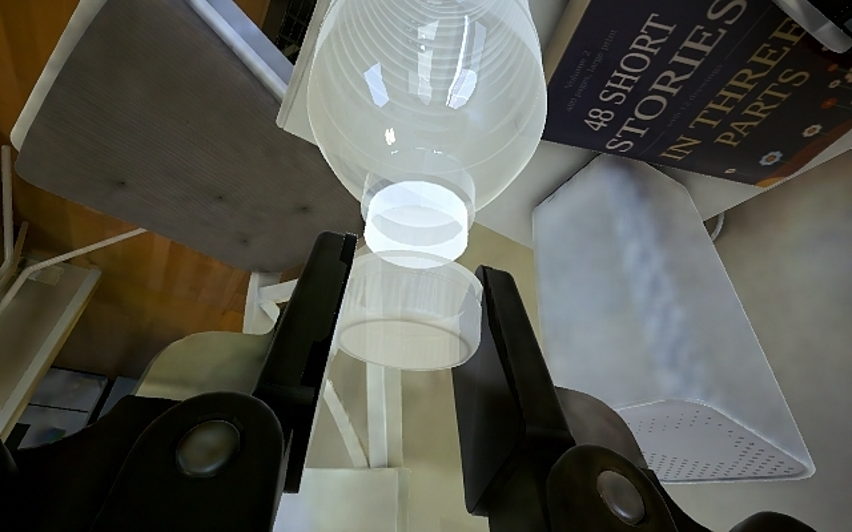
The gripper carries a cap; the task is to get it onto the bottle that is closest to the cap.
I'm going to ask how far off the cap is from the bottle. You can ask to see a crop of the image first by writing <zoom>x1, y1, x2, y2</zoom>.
<zoom>290, 160, 540, 410</zoom>
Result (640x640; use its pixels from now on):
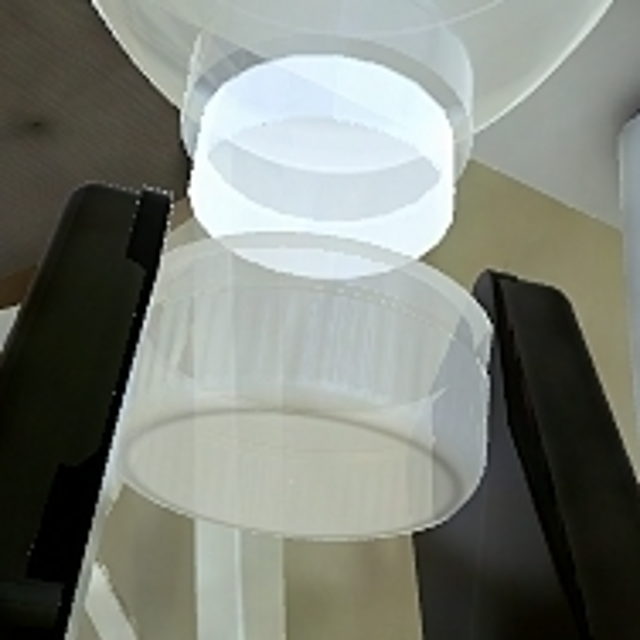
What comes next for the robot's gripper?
It's lined up and straight, so guide it straight on.
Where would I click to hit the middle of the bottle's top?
(321, 208)
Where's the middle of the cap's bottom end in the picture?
(307, 337)
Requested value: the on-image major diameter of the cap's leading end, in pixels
372 px
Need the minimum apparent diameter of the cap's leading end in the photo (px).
184 px
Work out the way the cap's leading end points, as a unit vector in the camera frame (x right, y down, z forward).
[0.08, -0.83, 0.54]
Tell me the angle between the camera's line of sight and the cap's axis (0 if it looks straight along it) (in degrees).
61 degrees
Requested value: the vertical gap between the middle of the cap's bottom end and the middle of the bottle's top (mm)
12.4 mm
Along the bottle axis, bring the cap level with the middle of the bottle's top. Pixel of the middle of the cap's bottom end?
(319, 206)
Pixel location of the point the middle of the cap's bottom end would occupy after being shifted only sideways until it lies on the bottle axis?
(309, 339)
